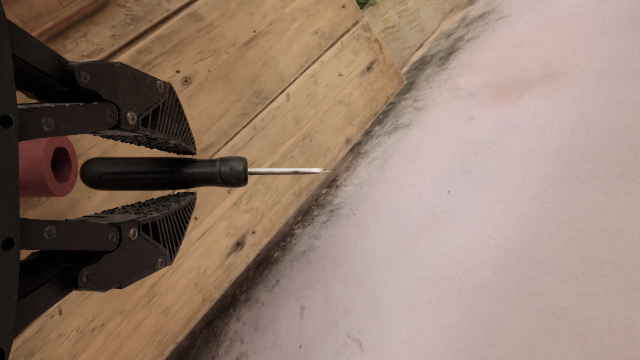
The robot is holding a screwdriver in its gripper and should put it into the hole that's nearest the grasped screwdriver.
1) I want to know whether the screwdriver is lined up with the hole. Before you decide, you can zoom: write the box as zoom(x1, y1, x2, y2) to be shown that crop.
zoom(20, 80, 240, 300)
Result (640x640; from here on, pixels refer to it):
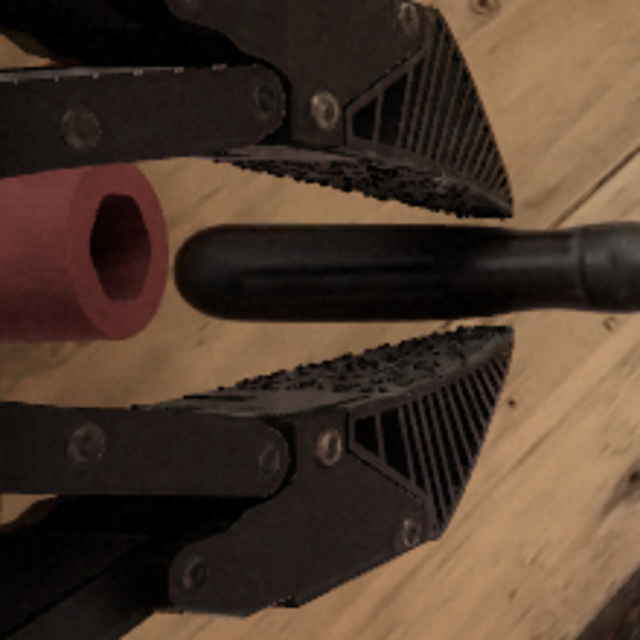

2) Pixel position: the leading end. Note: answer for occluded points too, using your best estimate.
x=178, y=271

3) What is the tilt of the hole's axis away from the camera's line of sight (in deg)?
64 degrees

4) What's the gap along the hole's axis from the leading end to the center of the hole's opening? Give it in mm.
13.5 mm

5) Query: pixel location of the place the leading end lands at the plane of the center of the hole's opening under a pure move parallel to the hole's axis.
x=98, y=272

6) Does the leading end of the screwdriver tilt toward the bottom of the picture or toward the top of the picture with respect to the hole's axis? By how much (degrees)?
Up, 1 degree

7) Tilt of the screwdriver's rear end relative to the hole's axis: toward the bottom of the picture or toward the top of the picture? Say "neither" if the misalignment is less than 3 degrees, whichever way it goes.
neither

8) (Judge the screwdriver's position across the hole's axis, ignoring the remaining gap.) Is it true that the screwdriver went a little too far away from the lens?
No
